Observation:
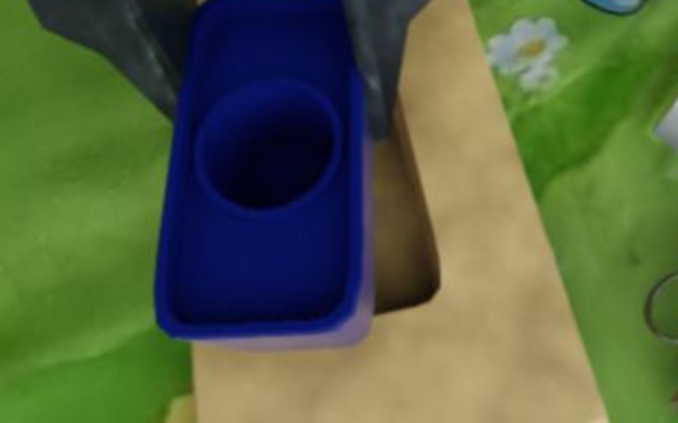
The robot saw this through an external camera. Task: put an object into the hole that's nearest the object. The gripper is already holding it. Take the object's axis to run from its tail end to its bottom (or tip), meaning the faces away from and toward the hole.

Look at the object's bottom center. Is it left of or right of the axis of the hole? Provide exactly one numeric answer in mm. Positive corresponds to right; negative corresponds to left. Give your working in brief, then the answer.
Bottom at [303, 198], hole at [338, 170]
Gap along the axis ≈ 3.4 mm
Pushed straight in, it lands at [304, 206]
Its miss has a component of 39.0 px left
Scale that way ≈ 5.96 px/mm
Offset = 39.0 / 5.96 = 6.5 mm
=> -6.5

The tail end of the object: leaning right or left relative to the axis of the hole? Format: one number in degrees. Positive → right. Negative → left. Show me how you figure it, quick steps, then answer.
Bottom at [303, 198]
20 mm back along its center line: [273, 153]
If it were straight, that would be at [290, 145]
The difference has a component of 18.0 px left
At about 7.44 px/mm, that's 18.0 / 7.44 = 2.4 mm
Its tail end leans asin(2.4 / 20) = 7° that way, so its bottom points right
=> -7

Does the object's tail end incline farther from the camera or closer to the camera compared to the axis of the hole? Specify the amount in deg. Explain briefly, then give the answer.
Bottom at [303, 198]
20 mm back along its center line: [273, 153]
If it were straight, that would be at [290, 145]
The difference has a component of 4.1 px closer to the camera
At about 6.61 px/mm, that's 4.1 / 6.61 = 0.6 mm
Its tail end leans asin(0.6 / 20) = 2° that way, so its bottom points farther from the camera
=> 2° closer

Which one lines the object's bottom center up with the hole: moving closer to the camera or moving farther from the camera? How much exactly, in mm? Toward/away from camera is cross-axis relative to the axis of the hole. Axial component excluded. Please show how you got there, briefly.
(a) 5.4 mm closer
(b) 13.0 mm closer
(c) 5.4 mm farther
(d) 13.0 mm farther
Bottom at [303, 198], hole at [338, 170]
Gap along the axis ≈ 3.4 mm
Pushed straight in, it lands at [304, 206]
Its miss has a component of 29.6 px closer to the camera
Scale that way ≈ 5.53 px/mm
Offset = 29.6 / 5.53 = 5.4 mm
=> c

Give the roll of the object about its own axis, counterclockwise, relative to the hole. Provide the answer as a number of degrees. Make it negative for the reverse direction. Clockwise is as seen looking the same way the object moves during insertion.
-10

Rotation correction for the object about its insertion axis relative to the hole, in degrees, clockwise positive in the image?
-10
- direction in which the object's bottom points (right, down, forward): [0.08, 0.47, 0.88]
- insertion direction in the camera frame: [-0.03, 0.52, 0.85]
